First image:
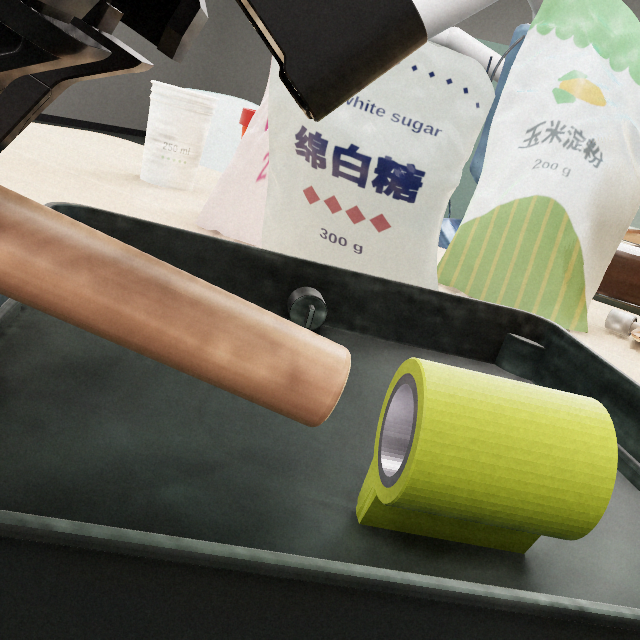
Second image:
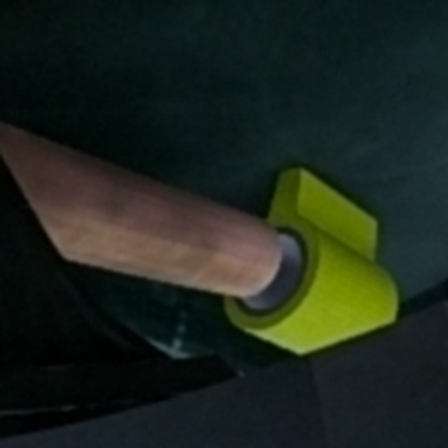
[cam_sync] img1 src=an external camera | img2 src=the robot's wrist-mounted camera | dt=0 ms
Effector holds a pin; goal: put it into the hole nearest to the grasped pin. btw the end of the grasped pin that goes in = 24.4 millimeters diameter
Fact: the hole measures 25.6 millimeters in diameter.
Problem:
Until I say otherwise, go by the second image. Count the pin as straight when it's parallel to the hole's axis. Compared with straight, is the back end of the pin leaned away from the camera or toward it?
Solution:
Toward the camera

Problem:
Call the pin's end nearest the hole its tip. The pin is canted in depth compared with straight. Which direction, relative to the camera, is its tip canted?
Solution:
Away from the camera

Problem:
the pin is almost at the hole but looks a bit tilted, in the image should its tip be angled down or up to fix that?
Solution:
its tip should be angled down.

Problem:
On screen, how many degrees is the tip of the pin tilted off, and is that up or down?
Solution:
7°, up

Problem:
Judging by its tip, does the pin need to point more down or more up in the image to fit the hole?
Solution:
down

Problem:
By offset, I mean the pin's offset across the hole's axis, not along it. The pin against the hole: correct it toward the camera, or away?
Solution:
away
